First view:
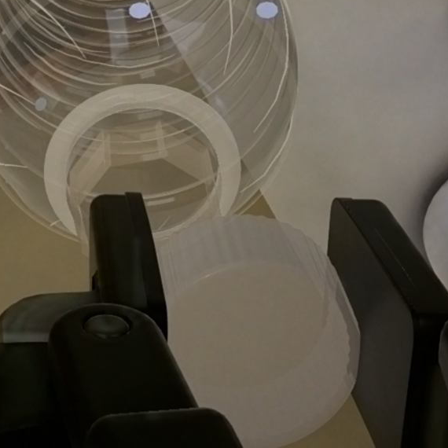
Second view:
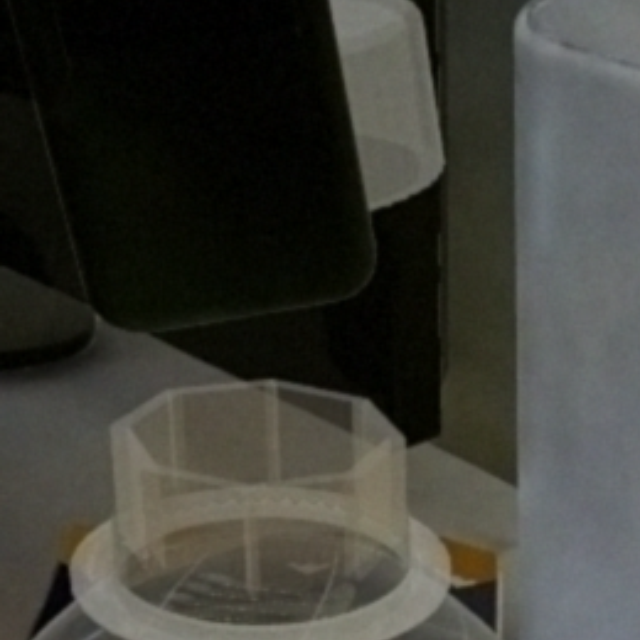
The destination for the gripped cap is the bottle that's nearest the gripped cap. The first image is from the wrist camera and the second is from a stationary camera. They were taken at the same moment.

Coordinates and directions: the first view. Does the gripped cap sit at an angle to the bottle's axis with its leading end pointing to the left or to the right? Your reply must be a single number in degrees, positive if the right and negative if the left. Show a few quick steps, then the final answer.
Leading end at (237, 308)
10 mm back along its center line: (248, 346)
If it were straight, that would be at (246, 355)
The difference has a component of 2.7 px to the right
At about 7.65 px/mm, that's 2.7 / 7.65 = 0.4 mm
Its tail end leans asin(0.4 / 10) = 2° that way, so its leading end points to the left
=> -2
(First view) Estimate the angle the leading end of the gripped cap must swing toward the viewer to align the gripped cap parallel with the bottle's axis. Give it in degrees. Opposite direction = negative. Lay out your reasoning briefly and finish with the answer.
If it were straight, the gripped cap would be seen about 38° from end-on
It's seen about 31° from end-on
Its tail end leans 38 - 31 = 7° toward the viewer, so its leading end points away from the viewer
=> 7
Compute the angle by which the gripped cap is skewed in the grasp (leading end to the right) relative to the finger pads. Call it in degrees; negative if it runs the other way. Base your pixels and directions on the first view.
1
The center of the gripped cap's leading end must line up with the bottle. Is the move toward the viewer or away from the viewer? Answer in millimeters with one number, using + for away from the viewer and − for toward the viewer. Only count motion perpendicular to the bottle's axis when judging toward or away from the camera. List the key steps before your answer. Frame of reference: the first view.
The first view: leading end at (237, 308), bottle at (146, 216)
The second view: leading end at (271, 174), bottle at (260, 432)
Let g be the gap along the axis, d the offset away from the first view's camera, and s the offset to the right in the first view
s ≈ 11.0 mm
In the first view it looks 13.8 mm out along the axis: 0.54 g + 0.84 d - 0.05 s = 13.8
In the second view it looks 22.0 mm out along the axis: 0.92 g + 0.1 d + 0.39 s = 22.0
Solving: g = 18.7 mm, d = 5.1 mm
=> -5.1
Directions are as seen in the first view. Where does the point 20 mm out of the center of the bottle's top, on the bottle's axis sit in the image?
(154, 295)
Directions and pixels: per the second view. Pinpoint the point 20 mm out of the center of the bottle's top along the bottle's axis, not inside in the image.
(250, 203)
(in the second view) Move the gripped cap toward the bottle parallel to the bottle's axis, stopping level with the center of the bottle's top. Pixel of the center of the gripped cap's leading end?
(279, 379)
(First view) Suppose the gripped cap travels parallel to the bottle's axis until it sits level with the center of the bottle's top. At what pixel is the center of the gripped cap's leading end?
(221, 233)
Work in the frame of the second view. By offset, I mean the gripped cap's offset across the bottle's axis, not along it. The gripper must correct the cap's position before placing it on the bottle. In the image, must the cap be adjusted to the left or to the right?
To the left
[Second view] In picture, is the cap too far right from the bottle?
Yes
